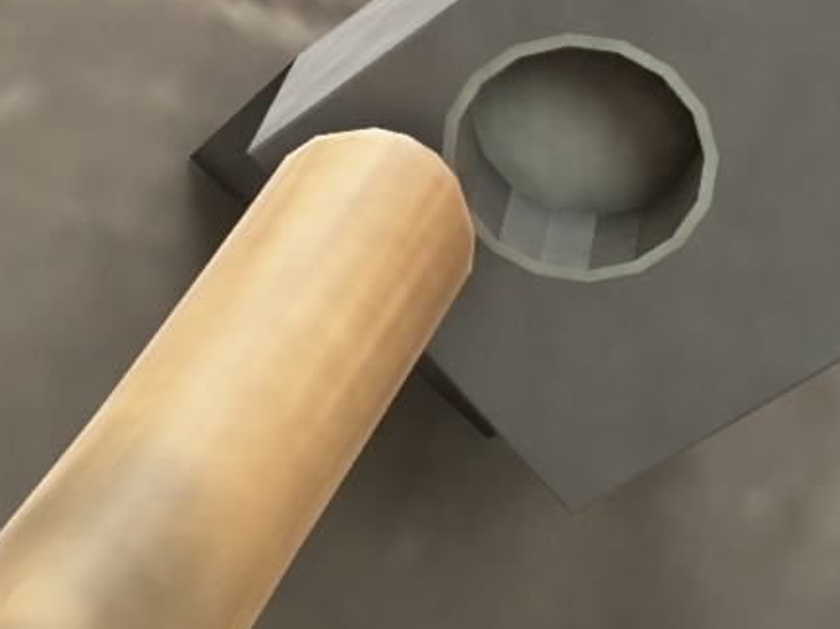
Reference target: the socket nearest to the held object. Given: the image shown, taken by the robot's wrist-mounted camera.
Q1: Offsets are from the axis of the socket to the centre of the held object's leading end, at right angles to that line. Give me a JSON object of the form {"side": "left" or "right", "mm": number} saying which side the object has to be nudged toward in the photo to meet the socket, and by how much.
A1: {"side": "right", "mm": 22}
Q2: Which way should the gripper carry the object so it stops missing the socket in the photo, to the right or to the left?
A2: It should carry it to the right.
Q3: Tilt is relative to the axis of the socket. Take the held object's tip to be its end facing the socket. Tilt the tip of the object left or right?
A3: Left
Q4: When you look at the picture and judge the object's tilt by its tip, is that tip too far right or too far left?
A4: The tip is too far right.
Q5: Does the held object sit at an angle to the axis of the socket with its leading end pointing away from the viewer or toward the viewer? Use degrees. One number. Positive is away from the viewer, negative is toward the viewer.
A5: -5
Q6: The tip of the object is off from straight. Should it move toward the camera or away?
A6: away
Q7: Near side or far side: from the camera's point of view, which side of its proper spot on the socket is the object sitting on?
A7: Far side
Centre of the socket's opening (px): [577, 160]
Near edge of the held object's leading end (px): [404, 129]
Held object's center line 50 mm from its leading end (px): [250, 426]
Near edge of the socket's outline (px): [613, 50]
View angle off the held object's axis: 36 deg
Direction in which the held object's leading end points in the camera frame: [0.31, -0.49, 0.81]
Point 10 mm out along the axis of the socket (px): [570, 195]
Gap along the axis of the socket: 4 mm
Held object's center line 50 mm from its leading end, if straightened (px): [307, 410]
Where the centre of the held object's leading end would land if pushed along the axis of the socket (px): [391, 187]
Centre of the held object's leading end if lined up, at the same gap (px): [574, 175]
